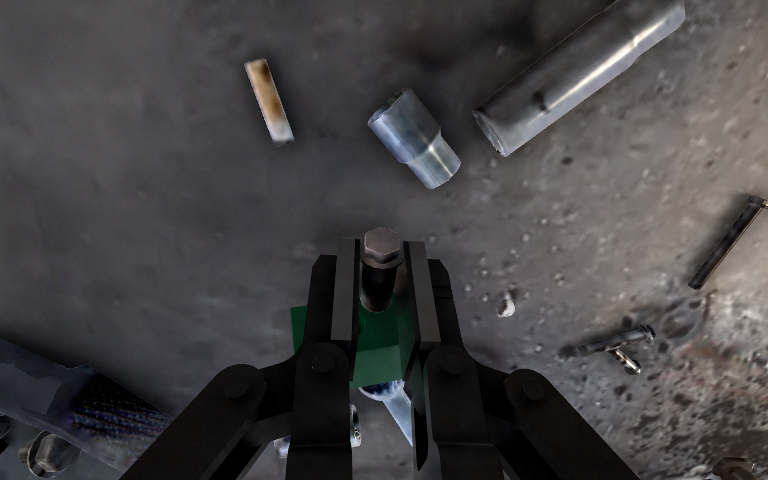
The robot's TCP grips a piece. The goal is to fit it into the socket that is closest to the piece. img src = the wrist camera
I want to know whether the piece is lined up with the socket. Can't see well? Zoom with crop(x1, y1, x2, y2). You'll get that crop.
crop(280, 220, 430, 370)
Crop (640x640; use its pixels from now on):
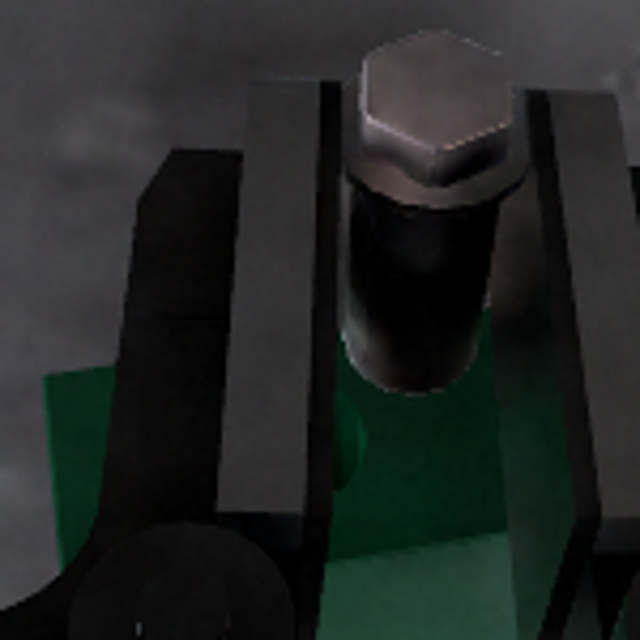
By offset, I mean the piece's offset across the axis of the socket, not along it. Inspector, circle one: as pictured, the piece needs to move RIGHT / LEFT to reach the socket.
Left
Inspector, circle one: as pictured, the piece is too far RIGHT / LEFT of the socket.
Right
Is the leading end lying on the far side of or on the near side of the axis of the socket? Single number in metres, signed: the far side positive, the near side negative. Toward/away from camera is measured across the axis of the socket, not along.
0.0020
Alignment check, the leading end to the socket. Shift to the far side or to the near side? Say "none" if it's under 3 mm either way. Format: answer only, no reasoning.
none
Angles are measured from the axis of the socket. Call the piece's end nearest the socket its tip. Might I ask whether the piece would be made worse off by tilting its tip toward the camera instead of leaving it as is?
Yes
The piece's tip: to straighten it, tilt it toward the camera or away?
Away, by 3°.
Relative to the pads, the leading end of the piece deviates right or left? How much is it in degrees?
Right, 2 degrees
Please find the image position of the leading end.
(410, 339)
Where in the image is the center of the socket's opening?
(291, 439)
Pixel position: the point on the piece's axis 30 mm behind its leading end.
(439, 87)
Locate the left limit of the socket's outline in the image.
(216, 435)
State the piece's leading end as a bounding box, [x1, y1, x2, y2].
[342, 285, 478, 397]
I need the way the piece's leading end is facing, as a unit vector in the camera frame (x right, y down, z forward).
[-0.08, 0.68, 0.73]
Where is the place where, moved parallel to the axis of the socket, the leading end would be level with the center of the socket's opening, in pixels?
(401, 425)
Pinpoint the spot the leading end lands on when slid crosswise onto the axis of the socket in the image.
(293, 354)
